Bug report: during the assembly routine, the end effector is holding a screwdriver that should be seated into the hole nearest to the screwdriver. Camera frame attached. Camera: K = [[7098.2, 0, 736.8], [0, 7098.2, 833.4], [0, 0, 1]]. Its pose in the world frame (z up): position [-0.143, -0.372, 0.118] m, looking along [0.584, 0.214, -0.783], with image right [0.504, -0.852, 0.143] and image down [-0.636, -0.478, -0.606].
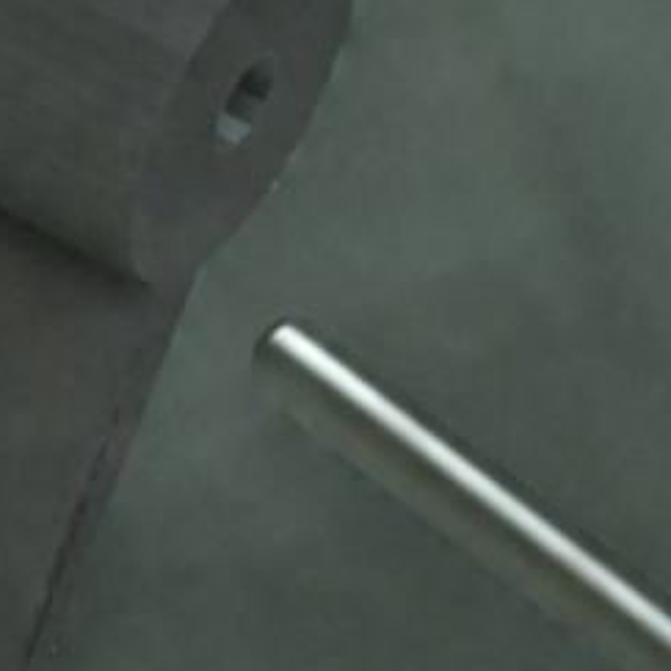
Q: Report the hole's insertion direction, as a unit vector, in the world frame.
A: [0.00, 1.00, 0.00]

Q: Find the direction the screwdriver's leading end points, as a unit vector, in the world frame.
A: [0.21, 0.98, -0.06]

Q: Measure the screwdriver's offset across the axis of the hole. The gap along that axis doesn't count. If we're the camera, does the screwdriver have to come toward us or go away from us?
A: toward us

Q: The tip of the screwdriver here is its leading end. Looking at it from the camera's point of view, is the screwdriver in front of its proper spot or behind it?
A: behind

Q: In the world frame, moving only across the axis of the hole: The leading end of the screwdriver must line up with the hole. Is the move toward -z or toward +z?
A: +z

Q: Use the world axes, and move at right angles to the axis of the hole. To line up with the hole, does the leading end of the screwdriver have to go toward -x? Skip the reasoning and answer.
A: no

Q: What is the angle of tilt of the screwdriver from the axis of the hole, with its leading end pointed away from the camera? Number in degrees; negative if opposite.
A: 10

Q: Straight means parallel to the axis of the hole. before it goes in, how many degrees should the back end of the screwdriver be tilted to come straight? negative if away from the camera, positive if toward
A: -10°

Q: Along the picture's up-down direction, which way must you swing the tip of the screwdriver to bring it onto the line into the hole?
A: Downward

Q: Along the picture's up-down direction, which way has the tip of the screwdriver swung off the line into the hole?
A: Upward

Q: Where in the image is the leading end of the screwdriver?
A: (270, 345)

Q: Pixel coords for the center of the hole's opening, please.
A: (245, 101)

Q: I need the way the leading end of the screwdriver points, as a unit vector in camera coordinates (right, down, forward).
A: [-0.74, -0.56, 0.37]

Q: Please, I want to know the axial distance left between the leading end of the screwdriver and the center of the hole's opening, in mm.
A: 7

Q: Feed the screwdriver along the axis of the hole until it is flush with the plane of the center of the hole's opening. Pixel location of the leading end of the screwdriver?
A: (158, 283)
